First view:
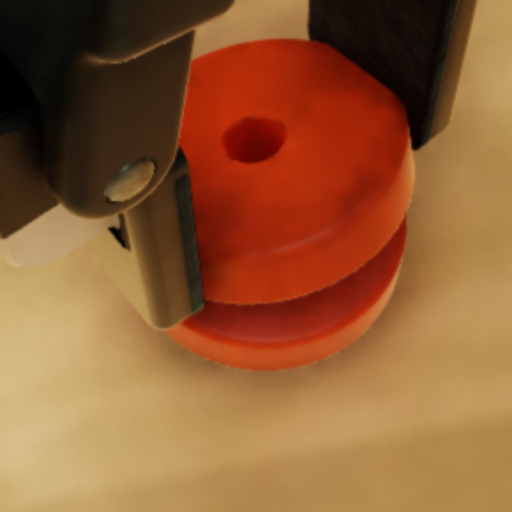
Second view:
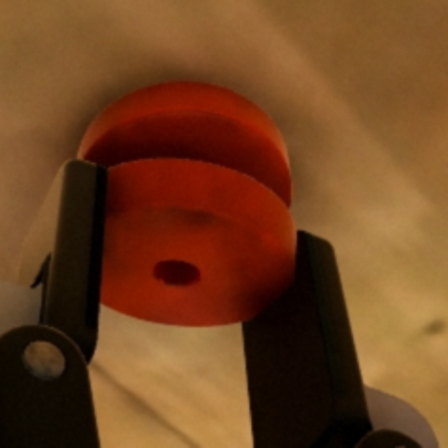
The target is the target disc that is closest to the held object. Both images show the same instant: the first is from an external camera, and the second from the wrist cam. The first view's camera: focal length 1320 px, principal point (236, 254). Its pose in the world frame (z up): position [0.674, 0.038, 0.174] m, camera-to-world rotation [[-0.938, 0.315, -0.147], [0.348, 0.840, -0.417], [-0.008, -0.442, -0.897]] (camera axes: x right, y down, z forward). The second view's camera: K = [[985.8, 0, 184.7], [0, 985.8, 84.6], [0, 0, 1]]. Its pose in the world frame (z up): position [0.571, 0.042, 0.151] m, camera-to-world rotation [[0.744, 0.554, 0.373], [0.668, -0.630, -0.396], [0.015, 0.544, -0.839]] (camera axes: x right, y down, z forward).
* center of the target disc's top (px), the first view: (264, 214)
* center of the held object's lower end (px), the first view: (267, 189)
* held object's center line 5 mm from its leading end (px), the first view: (260, 162)
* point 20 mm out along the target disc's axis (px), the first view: (266, 133)
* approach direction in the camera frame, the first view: [0.01, 0.44, 0.90]
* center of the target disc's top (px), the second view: (183, 199)
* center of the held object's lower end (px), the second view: (182, 224)
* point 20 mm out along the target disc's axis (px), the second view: (184, 284)
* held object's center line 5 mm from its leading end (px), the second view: (179, 250)
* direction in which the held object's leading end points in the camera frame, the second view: [0.10, -0.75, 0.65]
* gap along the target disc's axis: 6 mm
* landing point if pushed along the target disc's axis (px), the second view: (182, 199)
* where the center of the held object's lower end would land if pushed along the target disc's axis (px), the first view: (267, 213)
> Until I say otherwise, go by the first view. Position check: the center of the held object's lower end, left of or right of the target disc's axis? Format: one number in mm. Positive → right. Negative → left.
0
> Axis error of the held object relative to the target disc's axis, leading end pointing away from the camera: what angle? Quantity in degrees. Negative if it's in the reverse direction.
-13.2
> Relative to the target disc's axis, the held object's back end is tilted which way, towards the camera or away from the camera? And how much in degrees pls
13.2 degrees away
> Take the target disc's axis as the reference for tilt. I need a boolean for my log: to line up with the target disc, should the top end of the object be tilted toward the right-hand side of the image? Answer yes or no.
yes
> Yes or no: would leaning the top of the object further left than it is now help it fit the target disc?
no
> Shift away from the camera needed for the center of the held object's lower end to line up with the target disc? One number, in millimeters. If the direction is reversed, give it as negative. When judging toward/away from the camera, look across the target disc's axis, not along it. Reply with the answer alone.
0
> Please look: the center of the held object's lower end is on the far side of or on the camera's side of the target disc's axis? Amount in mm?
0 mm
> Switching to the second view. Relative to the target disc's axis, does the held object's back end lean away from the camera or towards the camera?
away
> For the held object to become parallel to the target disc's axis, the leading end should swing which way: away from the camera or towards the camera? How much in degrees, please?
16.0 degrees away
